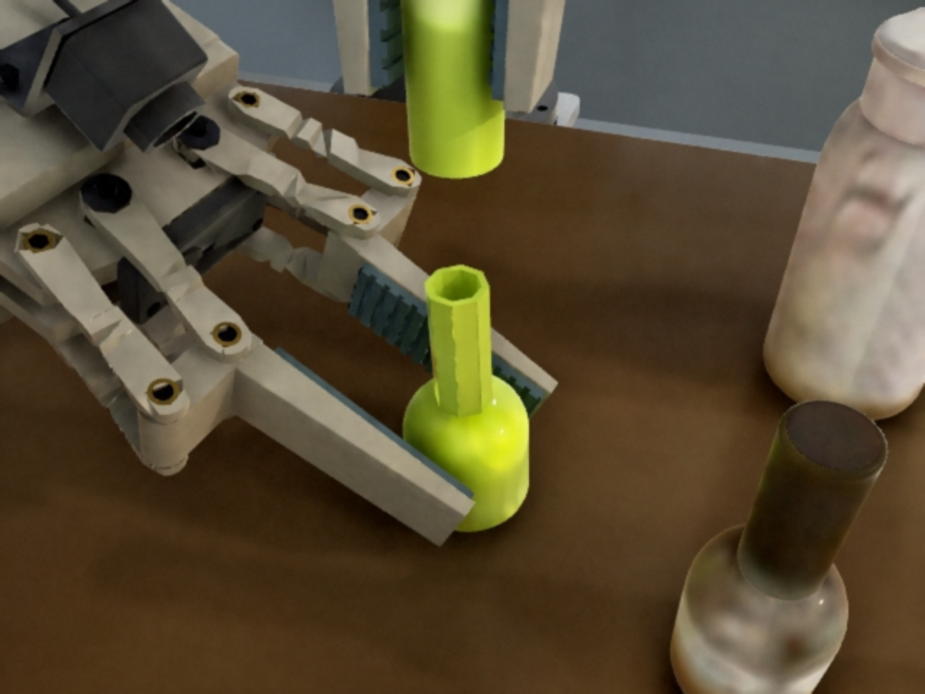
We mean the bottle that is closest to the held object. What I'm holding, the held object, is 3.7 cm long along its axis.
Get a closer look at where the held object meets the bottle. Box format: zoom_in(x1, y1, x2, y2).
zoom_in(280, 0, 780, 500)
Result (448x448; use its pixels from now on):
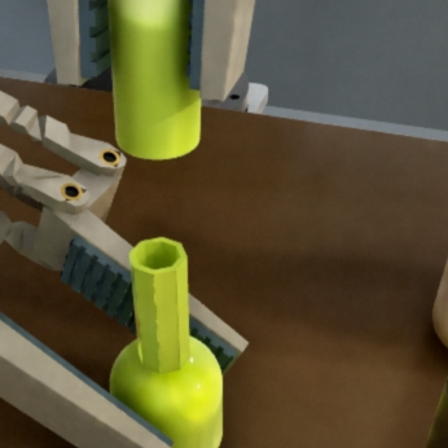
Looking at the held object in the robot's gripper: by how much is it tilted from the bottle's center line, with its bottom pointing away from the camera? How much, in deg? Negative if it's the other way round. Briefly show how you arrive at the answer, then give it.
Bottom at [158, 141]
20 mm back along its center line: [156, 41]
If it were straight, that would be at [153, 44]
The difference has a component of 3.0 px further from the camera
At about 2.3 px/mm, that's 3.0 / 2.3 = 1.3 mm
Its upper end leans asin(1.3 / 20) = 4° that way, so its bottom points nearer to the camera
Answer: -4
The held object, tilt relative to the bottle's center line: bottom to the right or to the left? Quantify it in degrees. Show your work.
Bottom at [158, 141]
20 mm back along its center line: [156, 41]
If it were straight, that would be at [153, 44]
The difference has a component of 3.5 px to the right
At about 5.48 px/mm, that's 3.5 / 5.48 = 0.6 mm
Its upper end leans asin(0.6 / 20) = 2° that way, so its bottom points to the left
Answer: 2 deg left
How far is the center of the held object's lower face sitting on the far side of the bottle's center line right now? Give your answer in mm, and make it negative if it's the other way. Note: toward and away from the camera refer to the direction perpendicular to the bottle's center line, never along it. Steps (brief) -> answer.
Bottom at [158, 141], bottle at [157, 254]
Gap along the axis ≈ 25.9 mm
Pushed straight on, it lands at [162, 243]
Its miss has a component of 10.9 px further from the camera
Scale that way ≈ 2.8 px/mm
Offset = 10.9 / 2.8 = 3.9 mm
Answer: 3.9
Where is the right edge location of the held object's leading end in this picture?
[199, 140]
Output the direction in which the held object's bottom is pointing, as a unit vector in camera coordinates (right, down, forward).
[0.01, 0.77, 0.64]
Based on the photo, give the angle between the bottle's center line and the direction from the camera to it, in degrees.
51
